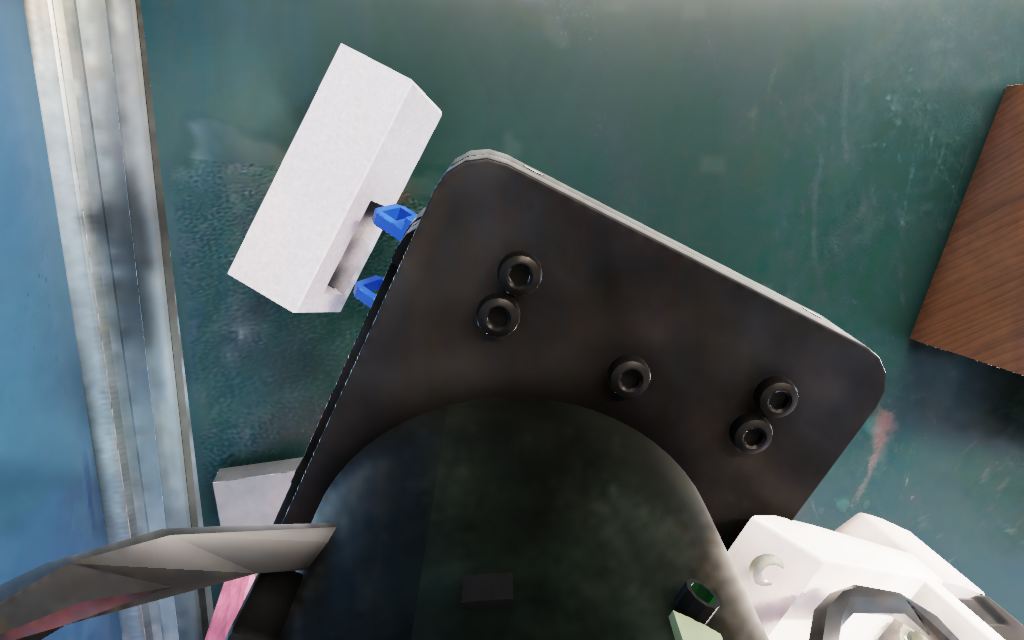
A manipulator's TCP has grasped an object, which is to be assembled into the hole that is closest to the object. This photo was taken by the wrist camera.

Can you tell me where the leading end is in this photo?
(373, 248)

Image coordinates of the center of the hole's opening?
(356, 249)

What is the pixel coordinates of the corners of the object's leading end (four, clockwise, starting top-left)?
(372, 208), (397, 202), (375, 284), (350, 292)

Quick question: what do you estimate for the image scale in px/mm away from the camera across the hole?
1.2

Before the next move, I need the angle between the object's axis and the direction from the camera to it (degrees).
58

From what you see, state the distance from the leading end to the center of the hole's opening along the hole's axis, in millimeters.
7

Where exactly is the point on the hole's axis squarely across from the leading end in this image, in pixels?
(375, 260)

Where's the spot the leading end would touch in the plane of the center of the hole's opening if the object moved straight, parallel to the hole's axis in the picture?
(354, 237)

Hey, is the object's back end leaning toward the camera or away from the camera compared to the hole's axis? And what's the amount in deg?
11° toward

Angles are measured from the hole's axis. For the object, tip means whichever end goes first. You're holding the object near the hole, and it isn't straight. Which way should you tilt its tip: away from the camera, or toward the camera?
toward

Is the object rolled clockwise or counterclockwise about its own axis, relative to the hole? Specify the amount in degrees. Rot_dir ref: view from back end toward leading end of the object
24° counterclockwise

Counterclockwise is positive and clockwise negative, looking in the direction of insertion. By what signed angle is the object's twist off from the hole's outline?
+24°

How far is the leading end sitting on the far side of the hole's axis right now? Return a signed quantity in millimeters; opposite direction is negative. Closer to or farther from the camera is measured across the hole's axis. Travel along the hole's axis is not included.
-6

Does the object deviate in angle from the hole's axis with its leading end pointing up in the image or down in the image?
Up

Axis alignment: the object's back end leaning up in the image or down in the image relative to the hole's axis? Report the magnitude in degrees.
4° down

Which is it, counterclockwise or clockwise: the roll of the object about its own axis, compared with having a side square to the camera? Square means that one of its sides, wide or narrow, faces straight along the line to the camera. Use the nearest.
Counterclockwise
